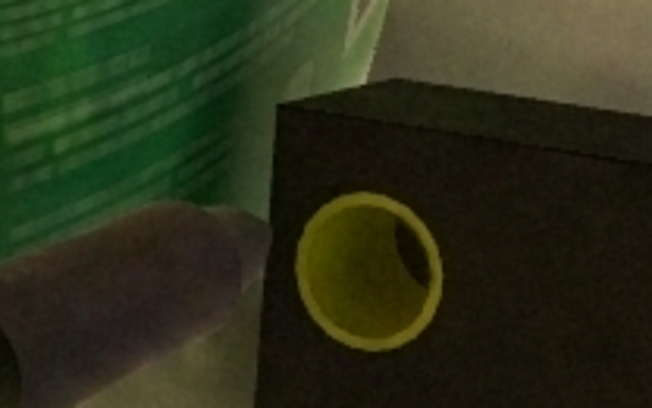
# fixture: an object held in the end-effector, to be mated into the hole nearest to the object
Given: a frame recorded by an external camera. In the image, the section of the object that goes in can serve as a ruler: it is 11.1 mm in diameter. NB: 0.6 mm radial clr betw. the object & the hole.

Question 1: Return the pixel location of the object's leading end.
[258, 233]

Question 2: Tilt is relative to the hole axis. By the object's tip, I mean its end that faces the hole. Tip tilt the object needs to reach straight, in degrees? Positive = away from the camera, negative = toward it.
-3°

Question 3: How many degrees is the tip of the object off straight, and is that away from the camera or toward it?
3°, away from the camera

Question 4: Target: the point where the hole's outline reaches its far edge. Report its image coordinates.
[311, 293]

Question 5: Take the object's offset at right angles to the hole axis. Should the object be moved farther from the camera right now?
No

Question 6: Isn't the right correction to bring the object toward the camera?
Yes

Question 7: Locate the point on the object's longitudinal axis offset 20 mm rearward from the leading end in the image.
[152, 282]

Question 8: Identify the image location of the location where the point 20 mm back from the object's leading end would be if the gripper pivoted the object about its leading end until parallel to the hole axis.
[137, 275]

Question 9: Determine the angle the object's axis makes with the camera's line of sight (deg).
26

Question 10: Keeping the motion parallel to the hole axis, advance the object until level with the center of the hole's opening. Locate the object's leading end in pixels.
[330, 208]

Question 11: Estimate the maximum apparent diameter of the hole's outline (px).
137

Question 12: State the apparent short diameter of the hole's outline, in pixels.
121

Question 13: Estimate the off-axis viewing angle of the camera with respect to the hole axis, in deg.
26

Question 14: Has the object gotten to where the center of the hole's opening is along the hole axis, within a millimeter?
No

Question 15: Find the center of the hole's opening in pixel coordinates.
[368, 272]

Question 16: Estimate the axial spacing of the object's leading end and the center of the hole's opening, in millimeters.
14.3
